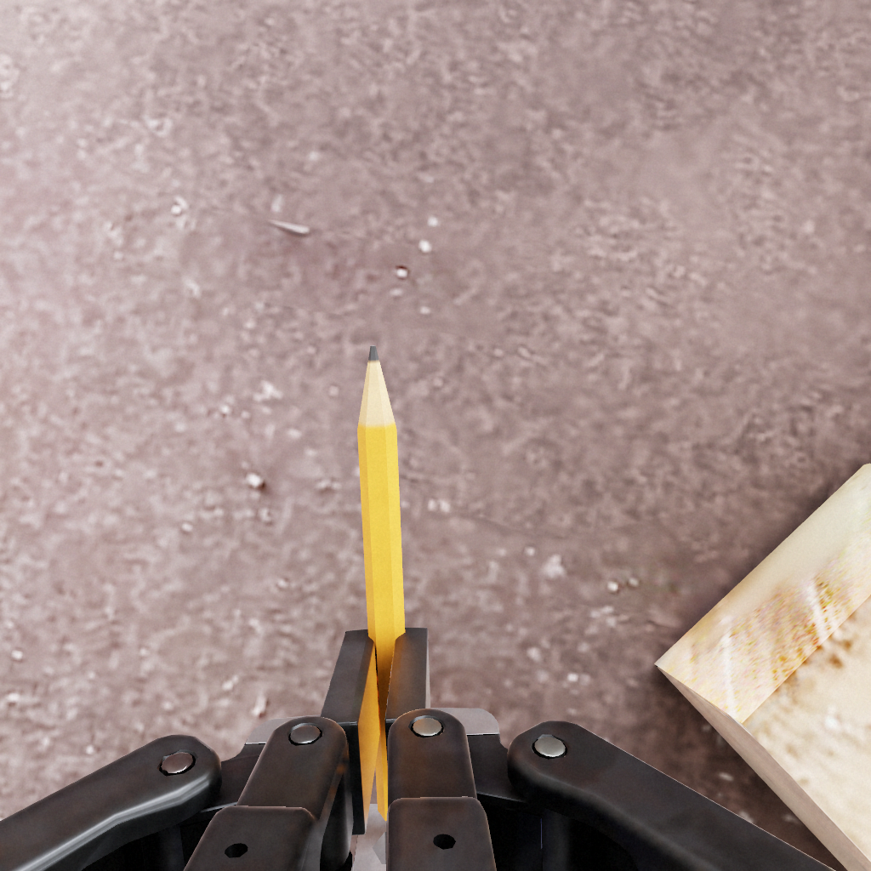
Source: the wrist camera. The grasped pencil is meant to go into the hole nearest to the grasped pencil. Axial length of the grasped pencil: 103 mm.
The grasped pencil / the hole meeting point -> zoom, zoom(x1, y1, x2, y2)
zoom(340, 761, 450, 871)
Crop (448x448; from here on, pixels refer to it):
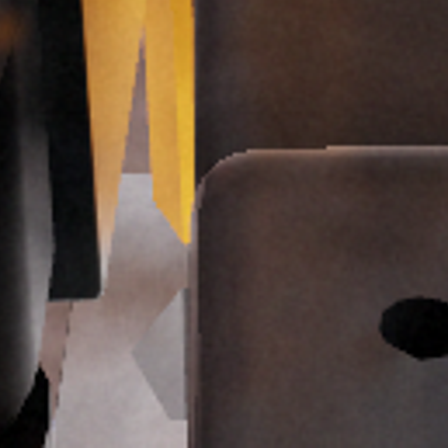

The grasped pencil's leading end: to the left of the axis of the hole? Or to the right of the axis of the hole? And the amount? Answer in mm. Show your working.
Leading end at (223, 197), hole at (222, 352)
Gap along the axis ≈ 6.2 mm
Pushed straight in, it lands at (226, 293)
Its miss has a component of 5.3 px right
Scale that way ≈ 18.37 px/mm
Offset = 5.3 / 18.37 = 0.3 mm
Answer: Right, 0.3 mm

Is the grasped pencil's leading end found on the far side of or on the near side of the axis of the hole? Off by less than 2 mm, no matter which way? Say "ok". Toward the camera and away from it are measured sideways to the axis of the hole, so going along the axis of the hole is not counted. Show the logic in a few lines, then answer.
Leading end at (223, 197), hole at (222, 352)
Gap along the axis ≈ 6.2 mm
Pushed straight in, it lands at (226, 293)
Its miss has a component of 58.4 px to the far side
Scale that way ≈ 14.33 px/mm
Offset = 58.4 / 14.33 = 4.1 mm
Answer: Far side
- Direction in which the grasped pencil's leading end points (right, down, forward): [0.03, 0.98, 0.21]
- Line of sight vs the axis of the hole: 46°
